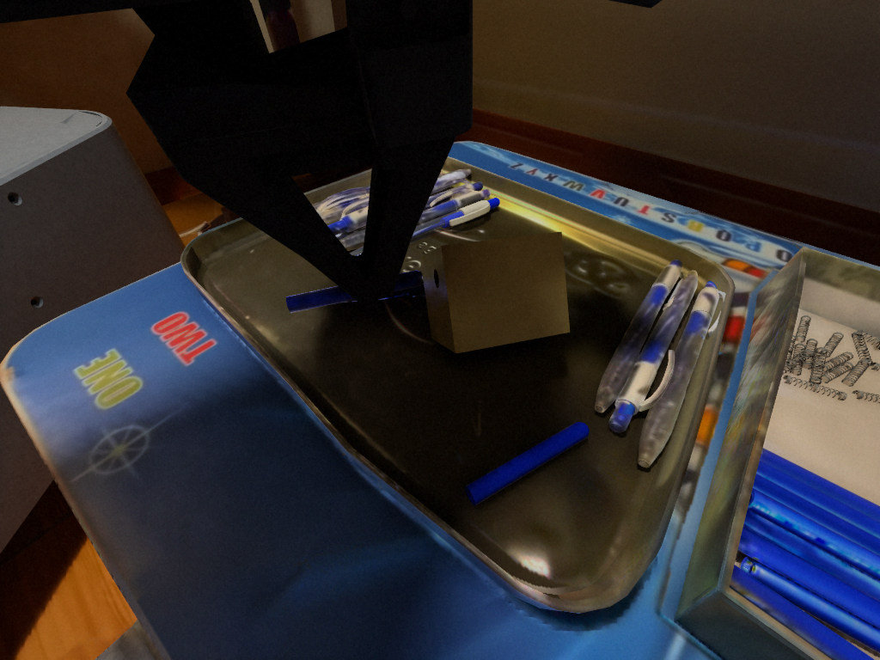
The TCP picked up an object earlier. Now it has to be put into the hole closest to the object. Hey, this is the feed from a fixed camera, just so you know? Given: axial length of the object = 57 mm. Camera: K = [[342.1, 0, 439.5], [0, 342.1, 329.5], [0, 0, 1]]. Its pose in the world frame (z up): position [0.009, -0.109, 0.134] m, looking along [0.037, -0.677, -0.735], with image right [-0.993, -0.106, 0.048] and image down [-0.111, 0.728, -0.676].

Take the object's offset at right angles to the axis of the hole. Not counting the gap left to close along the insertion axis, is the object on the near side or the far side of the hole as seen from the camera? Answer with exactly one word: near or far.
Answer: far
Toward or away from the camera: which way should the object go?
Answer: Toward the camera
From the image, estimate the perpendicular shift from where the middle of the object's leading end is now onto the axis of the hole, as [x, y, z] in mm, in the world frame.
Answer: [-3.1, 7.8, 5.3]
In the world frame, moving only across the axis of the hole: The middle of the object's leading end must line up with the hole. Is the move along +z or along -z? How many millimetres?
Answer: 5 mm +z
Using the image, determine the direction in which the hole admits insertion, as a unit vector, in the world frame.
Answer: [-0.93, -0.37, 0.00]
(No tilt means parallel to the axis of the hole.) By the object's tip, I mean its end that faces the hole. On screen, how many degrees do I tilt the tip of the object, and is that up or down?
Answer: 4.0°, down
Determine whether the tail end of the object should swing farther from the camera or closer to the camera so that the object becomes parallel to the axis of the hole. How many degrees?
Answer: 2.6° closer
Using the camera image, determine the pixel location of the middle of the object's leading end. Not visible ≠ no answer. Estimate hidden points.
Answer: [422, 277]
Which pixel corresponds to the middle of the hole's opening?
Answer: [436, 278]
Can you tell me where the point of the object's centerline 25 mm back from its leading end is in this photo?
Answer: [365, 289]
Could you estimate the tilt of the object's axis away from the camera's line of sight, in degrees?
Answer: 81.7
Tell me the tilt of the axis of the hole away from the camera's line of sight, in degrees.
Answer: 76.9
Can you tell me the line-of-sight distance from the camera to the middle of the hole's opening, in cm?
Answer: 14.3 cm
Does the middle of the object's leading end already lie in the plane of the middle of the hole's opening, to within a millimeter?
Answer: no
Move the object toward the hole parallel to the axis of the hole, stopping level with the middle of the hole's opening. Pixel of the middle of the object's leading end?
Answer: [430, 276]
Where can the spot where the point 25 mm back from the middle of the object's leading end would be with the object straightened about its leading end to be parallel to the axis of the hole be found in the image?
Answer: [364, 285]
